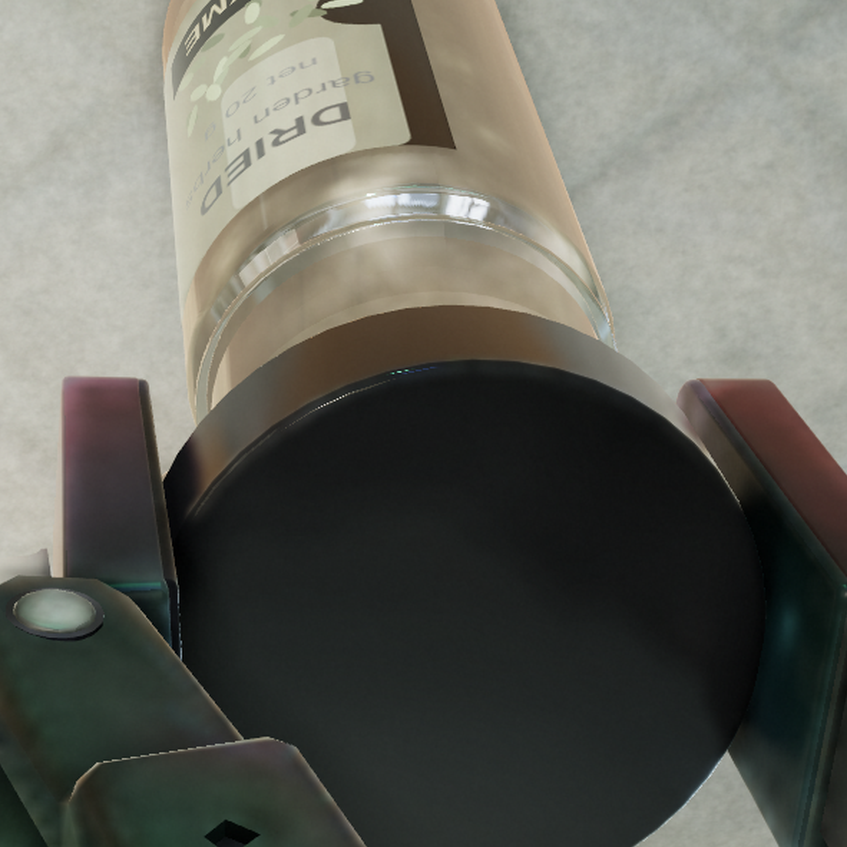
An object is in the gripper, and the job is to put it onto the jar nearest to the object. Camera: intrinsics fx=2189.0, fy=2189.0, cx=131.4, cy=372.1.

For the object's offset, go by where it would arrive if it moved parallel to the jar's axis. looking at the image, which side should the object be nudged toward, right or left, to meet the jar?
right

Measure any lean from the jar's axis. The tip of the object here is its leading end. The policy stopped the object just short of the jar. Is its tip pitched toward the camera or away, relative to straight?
Its tip is pitched away from the camera.

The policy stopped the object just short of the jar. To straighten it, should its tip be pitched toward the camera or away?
Its tip should be pitched toward the camera.

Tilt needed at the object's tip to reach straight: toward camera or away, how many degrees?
Toward, 11°

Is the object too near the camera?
Yes

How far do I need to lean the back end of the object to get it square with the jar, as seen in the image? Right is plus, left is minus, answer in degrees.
-4°

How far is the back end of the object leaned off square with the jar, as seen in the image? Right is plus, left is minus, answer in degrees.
4°

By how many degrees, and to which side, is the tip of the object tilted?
4° to the left
